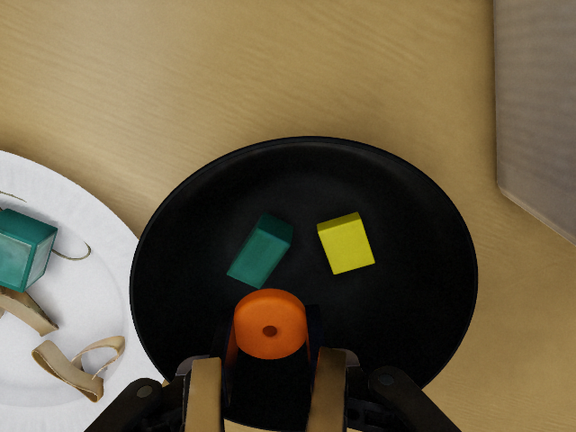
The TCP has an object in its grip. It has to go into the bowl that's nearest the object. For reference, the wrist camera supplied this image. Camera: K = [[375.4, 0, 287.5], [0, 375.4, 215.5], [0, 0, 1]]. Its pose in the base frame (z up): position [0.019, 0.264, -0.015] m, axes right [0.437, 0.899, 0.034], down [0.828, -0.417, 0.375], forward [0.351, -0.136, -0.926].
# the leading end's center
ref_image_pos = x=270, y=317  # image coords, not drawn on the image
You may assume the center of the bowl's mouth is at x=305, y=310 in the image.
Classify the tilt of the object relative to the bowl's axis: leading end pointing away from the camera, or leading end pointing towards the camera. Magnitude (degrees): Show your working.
If it were straight, the object would be seen about 37° from end-on
It's seen about 39° from end-on
Its back end leans 39 - 37 = 2° away from the camera, so its leading end points towards the camera
Answer: Towards, 2°
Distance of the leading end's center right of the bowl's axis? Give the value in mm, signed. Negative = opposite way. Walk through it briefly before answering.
Leading end at x=270, y=317, bowl at x=305, y=310
Gap along the axis ≈ 3.0 mm
Pushed straight in, it lands at x=270, y=313
Its miss has a component of 35.6 px left
Scale that way ≈ 2.02 px/mm
Offset = 35.6 / 2.02 = 17.6 mm
Answer: -17.6
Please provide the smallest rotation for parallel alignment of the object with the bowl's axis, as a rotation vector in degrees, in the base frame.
[-1, -1, 0]
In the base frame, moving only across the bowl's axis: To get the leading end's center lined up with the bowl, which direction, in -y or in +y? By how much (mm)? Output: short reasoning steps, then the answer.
Move right ≈ 17.6 mm, along [0.40, 0.92, 0.00]
Move away from the camera ≈ -0.6 mm, along [0.92, -0.40, 0.00]
y: 17.6 × 0.92 + -0.6 × -0.4 = 16.4 mm
Answer: +y, 16.4 mm
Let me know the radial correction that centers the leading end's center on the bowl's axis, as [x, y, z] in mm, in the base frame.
[6.4, 16.4, 0.0]
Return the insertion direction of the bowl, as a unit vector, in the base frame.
[0.00, 0.00, -1.00]
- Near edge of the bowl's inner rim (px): x=300, y=142
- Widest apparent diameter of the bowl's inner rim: 341 px
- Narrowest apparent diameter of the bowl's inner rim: 286 px
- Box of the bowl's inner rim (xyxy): [134, 142, 473, 430]
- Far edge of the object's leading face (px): x=272, y=346
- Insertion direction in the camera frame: [-0.03, -0.38, 0.93]
